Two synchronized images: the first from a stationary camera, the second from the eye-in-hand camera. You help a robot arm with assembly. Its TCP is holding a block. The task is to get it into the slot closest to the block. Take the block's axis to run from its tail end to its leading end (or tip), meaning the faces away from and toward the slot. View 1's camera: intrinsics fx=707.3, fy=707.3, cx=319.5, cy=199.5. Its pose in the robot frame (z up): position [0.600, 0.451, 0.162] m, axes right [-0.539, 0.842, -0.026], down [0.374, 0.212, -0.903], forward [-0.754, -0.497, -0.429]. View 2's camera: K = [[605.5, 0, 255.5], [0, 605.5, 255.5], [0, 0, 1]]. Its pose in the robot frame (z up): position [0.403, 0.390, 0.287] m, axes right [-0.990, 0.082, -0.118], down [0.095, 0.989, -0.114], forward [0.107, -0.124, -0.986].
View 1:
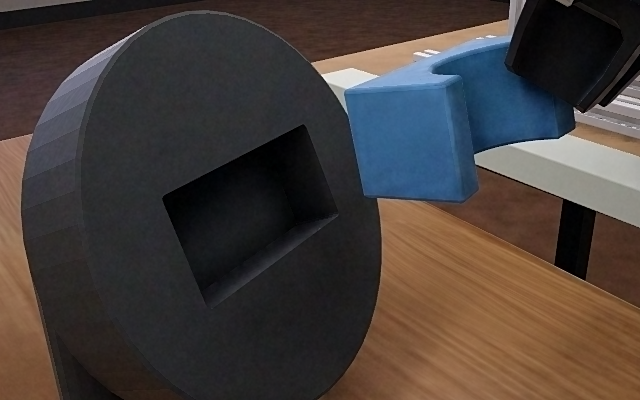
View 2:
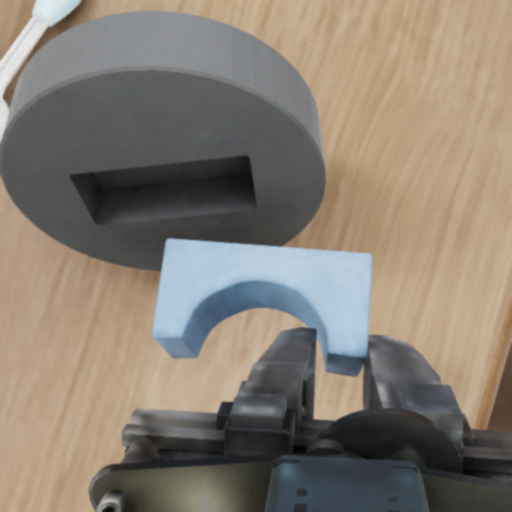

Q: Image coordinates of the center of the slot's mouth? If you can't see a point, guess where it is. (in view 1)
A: (261, 207)
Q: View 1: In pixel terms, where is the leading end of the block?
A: (421, 112)
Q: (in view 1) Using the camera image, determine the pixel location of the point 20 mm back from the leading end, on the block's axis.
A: (481, 108)
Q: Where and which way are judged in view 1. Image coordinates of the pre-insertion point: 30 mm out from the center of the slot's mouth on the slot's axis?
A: (343, 185)
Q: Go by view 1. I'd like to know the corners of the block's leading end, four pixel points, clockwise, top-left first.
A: (337, 91), (471, 39), (487, 128), (362, 198)
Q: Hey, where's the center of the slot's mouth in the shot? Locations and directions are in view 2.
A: (167, 193)
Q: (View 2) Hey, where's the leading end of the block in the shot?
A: (269, 262)
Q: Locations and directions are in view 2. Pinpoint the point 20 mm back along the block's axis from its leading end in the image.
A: (261, 323)
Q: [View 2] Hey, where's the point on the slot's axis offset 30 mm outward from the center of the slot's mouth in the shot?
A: (162, 262)
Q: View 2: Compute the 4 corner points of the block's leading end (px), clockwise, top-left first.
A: (161, 236), (373, 252), (367, 285), (183, 270)
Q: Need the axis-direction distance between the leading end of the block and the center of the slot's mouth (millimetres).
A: 37.9
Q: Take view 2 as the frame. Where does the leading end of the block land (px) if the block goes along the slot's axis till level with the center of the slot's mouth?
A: (265, 170)
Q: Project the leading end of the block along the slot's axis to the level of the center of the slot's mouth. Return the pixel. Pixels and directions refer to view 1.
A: (322, 144)
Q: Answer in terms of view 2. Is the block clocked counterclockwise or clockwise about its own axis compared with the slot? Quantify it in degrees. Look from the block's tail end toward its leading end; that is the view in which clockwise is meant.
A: 2° clockwise
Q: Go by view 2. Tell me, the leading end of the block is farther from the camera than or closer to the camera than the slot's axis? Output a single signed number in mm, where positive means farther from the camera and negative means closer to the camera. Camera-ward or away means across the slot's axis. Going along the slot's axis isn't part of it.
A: -14.3
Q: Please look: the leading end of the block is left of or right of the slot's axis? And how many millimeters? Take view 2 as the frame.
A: 35.0 mm right
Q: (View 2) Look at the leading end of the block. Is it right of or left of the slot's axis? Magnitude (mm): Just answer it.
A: 35.0 mm right
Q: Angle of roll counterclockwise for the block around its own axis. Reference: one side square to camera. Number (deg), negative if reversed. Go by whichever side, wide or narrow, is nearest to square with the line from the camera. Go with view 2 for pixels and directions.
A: 8
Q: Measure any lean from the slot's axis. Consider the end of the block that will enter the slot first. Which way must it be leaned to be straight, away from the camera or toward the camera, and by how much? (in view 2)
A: Away from the camera, 12°
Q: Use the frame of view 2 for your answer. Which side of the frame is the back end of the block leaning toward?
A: Left
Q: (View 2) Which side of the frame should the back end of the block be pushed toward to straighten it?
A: Right
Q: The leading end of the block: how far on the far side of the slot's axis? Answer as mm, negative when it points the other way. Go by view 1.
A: 35.5
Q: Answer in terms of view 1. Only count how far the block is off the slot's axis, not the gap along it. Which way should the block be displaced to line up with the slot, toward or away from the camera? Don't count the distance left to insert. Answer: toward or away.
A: toward
